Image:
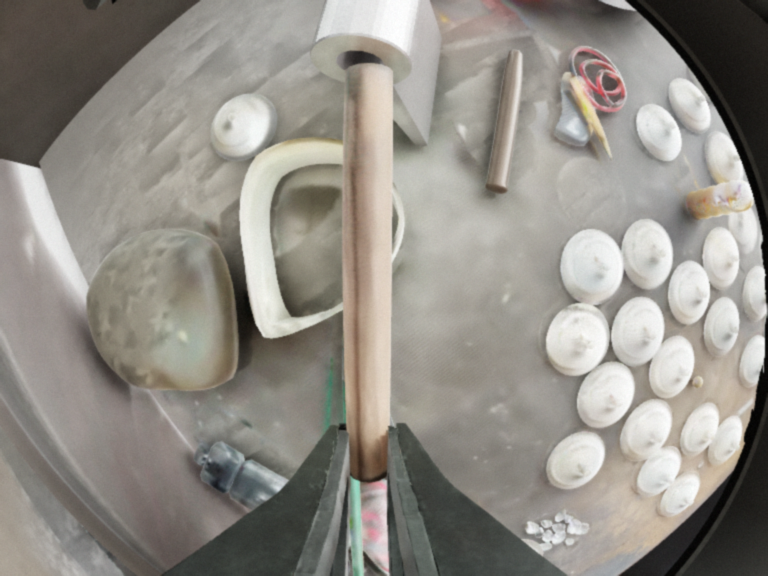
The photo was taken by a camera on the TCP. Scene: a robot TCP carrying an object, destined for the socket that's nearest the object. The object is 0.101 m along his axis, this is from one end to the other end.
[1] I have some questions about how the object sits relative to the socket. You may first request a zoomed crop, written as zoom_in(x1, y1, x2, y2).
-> zoom_in(270, 30, 520, 280)
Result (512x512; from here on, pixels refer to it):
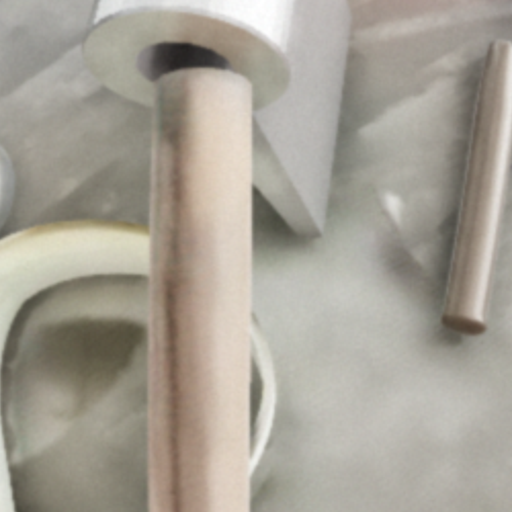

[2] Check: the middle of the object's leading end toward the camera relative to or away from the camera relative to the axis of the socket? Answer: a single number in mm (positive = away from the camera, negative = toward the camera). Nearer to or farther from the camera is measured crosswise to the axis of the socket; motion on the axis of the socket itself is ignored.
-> -3

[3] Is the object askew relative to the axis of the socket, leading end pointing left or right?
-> Left

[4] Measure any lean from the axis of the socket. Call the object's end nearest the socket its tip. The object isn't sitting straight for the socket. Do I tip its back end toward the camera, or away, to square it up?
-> Toward

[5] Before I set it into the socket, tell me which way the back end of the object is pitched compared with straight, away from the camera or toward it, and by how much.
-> Away from the camera by 6°
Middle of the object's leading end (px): x=202, y=86
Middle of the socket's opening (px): x=184, y=68
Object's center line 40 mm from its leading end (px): x=198, y=435
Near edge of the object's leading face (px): x=207, y=67
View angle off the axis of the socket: 60 degrees
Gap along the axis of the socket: 4 mm
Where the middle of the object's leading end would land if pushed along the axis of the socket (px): x=208, y=58
